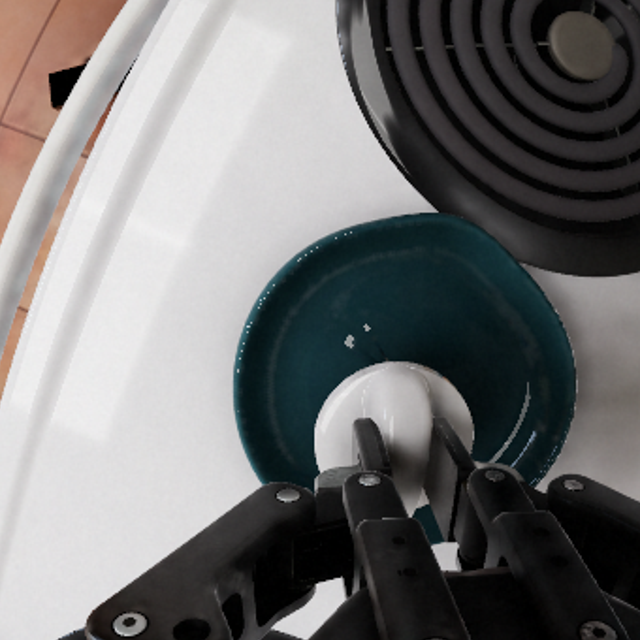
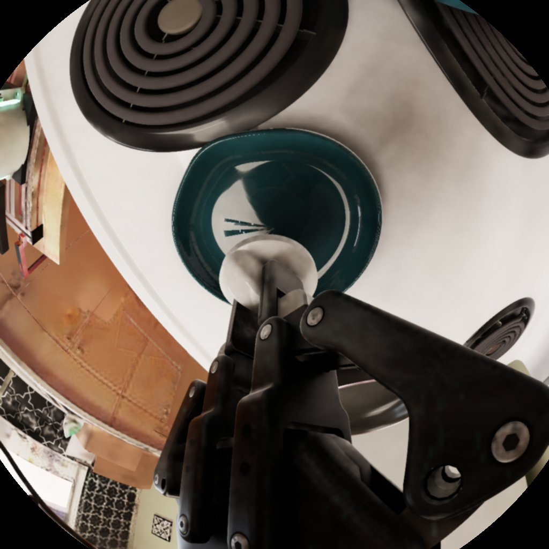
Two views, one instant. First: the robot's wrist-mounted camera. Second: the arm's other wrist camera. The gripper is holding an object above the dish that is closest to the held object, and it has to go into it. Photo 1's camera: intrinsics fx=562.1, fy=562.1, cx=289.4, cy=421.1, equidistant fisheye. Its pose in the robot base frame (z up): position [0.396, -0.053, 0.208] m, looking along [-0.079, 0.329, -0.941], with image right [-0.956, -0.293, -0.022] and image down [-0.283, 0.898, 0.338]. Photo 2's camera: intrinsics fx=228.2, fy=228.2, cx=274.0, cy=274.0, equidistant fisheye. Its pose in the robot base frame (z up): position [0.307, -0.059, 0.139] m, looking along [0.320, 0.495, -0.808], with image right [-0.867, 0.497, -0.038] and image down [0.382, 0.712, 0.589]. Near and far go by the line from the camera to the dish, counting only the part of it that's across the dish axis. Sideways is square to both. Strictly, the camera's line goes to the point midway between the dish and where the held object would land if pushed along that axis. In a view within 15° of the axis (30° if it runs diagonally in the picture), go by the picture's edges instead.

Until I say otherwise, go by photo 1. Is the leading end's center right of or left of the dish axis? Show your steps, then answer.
Leading end at (393, 437), dish at (415, 399)
Gap along the axis ≈ 21.2 mm
Pushed straight in, it lands at (384, 415)
Its miss has a component of 35.2 px left
Scale that way ≈ 2.82 px/mm
Offset = 35.2 / 2.82 = 12.5 mm
Answer: Left
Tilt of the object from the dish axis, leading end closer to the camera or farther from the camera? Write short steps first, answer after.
If it were straight, the object would be seen about 23° from end-on
It's seen about 27° from end-on
Its tail end leans 27 - 23 = 4° farther from the camera, so its leading end points closer to the camera
Answer: Closer
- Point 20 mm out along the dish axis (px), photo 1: (426, 418)
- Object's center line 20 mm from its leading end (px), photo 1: (405, 466)
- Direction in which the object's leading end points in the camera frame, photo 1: [-0.01, -0.39, 0.92]
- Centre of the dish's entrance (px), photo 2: (275, 238)
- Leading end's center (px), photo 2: (268, 277)
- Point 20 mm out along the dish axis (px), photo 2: (273, 256)
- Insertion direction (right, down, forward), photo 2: [0.04, -0.59, 0.81]
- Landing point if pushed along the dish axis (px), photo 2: (270, 256)
